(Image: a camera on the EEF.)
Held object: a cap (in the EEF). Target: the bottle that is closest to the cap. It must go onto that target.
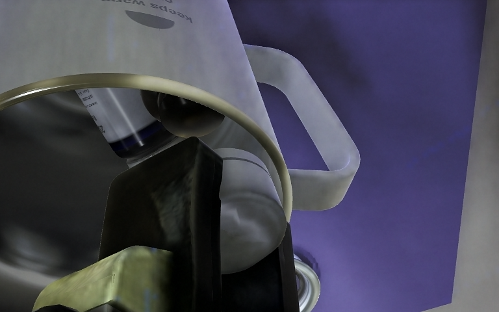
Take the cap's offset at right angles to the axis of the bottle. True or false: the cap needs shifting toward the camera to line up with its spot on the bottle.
False
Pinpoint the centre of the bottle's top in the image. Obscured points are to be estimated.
(193, 112)
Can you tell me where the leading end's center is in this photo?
(218, 189)
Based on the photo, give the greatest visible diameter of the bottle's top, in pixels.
67
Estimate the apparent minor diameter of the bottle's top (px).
53
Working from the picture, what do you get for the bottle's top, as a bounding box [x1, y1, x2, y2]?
[159, 84, 226, 138]
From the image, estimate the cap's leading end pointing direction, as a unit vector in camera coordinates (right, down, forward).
[-0.25, -0.61, 0.75]
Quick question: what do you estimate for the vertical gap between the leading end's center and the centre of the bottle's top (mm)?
28.4
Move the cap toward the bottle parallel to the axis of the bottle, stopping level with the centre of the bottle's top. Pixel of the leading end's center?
(199, 104)
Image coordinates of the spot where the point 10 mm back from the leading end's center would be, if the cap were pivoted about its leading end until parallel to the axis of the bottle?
(226, 227)
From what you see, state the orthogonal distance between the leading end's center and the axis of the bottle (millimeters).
2.5
